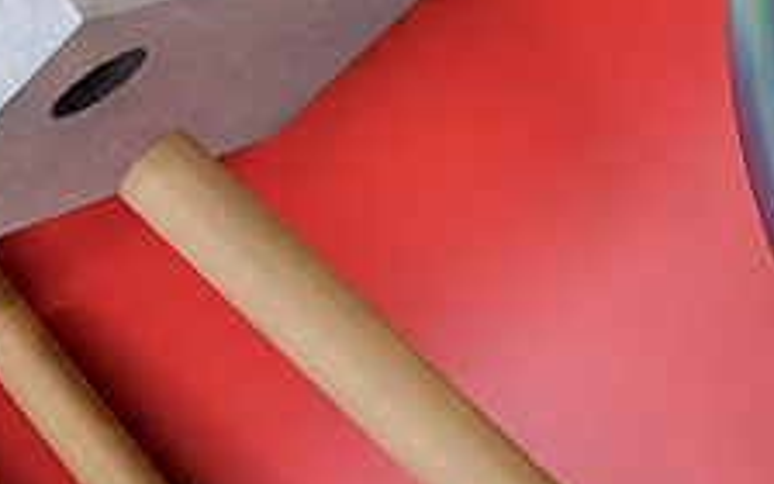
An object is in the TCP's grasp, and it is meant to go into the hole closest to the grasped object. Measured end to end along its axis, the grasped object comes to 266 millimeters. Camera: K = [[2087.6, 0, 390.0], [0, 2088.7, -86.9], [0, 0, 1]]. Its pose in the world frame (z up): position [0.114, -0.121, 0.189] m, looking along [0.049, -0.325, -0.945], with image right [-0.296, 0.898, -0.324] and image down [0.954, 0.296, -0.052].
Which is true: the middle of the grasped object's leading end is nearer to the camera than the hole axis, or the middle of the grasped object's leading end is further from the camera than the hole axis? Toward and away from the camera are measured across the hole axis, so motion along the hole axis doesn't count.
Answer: Further

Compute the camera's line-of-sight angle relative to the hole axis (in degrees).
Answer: 75 degrees

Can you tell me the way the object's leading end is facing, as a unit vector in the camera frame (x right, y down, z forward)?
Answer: [-0.73, -0.64, 0.24]

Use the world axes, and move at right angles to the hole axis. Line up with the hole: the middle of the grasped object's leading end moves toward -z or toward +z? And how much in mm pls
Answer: +z, 4.2 mm

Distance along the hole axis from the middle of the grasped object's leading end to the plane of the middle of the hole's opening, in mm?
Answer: 5.6 mm

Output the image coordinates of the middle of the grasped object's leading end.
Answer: (149, 158)

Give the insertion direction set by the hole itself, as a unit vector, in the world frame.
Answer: [-0.55, -0.83, 0.00]

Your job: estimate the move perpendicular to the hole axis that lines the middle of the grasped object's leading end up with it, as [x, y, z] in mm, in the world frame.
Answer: [-1.5, 1.0, 4.2]

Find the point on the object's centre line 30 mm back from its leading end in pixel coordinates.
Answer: (450, 446)

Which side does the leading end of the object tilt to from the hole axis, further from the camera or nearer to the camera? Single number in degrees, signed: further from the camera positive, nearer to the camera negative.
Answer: 2

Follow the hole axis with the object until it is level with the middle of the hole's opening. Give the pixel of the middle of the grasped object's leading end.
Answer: (107, 97)

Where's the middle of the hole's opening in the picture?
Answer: (98, 84)

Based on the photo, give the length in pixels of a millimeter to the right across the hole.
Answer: 14.1

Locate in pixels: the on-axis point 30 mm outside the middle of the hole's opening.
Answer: (340, 433)

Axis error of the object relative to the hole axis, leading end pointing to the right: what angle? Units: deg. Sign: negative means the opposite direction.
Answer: -11

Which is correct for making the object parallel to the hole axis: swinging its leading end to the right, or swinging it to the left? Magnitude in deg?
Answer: Right, 11 degrees
